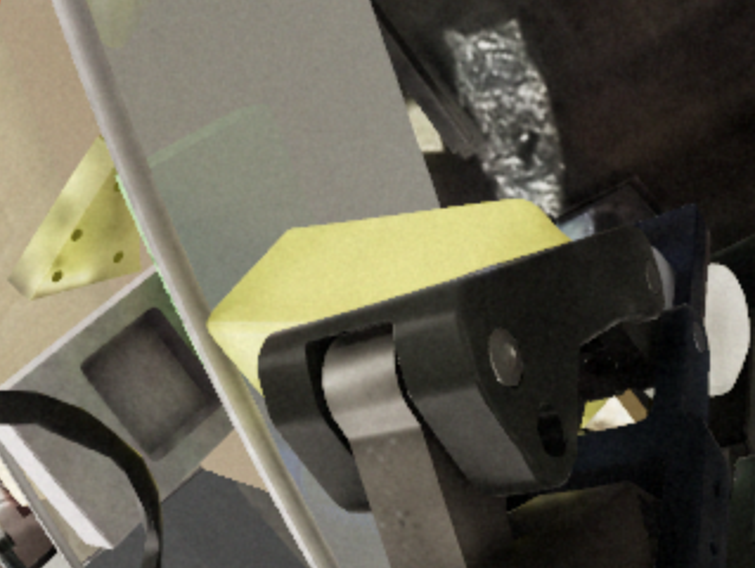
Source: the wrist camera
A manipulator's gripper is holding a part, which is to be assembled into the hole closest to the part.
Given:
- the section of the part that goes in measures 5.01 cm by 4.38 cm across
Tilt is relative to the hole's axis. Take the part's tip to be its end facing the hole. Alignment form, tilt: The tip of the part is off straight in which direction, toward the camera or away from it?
The tip is off straight by 2° toward the camera.
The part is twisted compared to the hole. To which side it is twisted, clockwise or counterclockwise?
Counterclockwise
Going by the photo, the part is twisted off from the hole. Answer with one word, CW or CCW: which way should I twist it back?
CW
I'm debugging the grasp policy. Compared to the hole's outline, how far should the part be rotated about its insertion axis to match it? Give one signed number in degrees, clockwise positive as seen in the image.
7°
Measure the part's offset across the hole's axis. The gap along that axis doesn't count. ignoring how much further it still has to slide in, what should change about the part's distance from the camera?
make it farther
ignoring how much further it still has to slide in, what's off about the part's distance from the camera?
it's too close
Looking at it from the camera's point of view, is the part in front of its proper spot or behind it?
front
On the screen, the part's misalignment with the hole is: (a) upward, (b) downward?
(a) upward
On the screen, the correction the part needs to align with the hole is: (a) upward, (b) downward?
(b) downward
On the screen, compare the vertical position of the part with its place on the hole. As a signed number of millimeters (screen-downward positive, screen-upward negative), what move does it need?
+5.2 mm
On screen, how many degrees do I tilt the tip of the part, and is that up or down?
10°, down
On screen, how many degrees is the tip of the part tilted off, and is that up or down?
10°, up
